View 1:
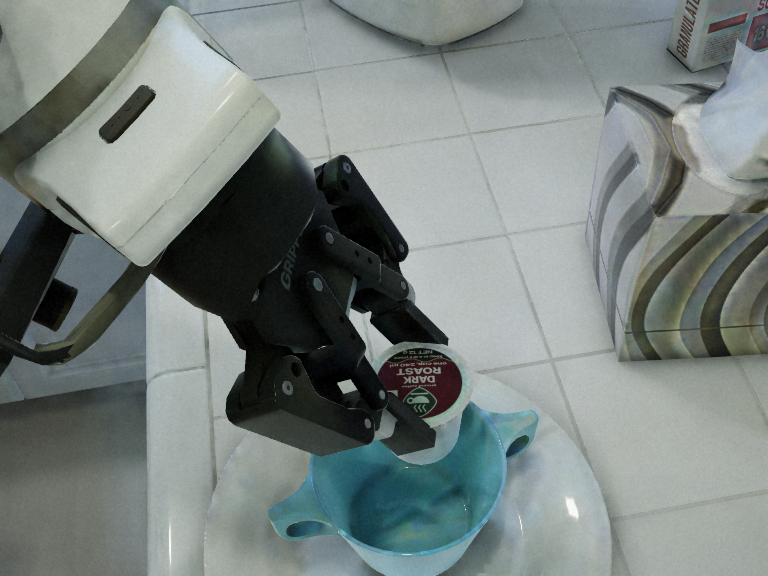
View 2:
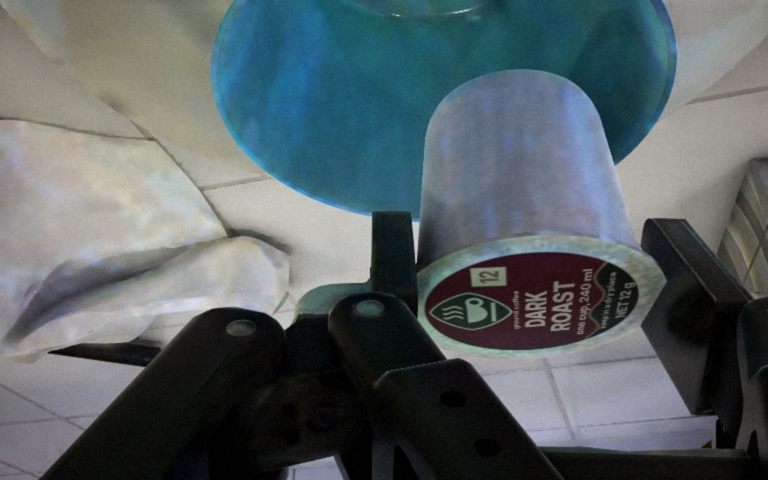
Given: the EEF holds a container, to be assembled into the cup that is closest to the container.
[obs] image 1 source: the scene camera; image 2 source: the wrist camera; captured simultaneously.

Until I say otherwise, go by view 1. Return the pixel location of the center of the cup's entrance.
(407, 462)
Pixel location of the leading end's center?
(421, 435)
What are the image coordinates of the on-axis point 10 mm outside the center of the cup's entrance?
(406, 452)
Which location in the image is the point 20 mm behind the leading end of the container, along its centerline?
(420, 413)
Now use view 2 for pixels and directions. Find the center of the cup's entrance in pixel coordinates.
(440, 101)
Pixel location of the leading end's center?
(510, 120)
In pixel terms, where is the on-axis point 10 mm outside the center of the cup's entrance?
(441, 138)
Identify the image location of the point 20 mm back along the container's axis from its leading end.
(518, 195)
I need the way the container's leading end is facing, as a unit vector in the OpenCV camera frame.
[0.00, -0.85, 0.53]
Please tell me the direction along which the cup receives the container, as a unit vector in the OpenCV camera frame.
[0.01, -0.85, 0.52]
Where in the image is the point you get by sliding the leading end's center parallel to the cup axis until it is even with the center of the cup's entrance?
(510, 118)
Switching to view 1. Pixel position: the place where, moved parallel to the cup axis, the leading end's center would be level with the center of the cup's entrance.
(421, 436)
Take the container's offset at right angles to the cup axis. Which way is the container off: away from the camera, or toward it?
away
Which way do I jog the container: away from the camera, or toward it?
toward
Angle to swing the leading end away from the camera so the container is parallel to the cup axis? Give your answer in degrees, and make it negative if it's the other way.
1
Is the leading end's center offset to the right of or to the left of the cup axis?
right
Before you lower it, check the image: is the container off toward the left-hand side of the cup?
No
